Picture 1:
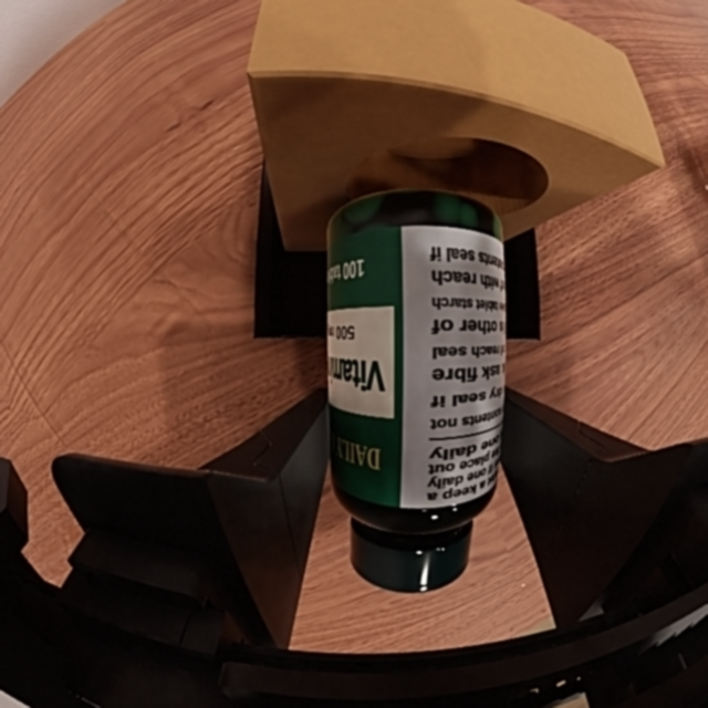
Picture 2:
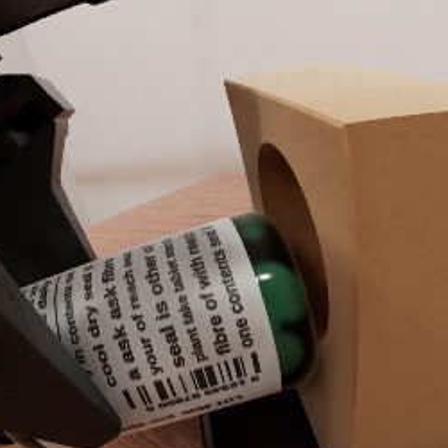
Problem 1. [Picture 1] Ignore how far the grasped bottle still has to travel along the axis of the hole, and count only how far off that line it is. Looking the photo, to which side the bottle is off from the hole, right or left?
Left

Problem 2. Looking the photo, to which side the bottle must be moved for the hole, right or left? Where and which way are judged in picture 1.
Right

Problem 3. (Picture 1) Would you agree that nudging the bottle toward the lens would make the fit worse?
No

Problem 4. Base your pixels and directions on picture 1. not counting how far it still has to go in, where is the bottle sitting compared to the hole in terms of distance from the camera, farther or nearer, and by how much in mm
farther, 15.2 mm

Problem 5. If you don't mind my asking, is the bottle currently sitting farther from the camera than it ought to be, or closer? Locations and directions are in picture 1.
farther

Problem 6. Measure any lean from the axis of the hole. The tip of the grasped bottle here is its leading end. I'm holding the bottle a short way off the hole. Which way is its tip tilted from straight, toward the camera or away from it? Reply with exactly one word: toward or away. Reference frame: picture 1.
toward
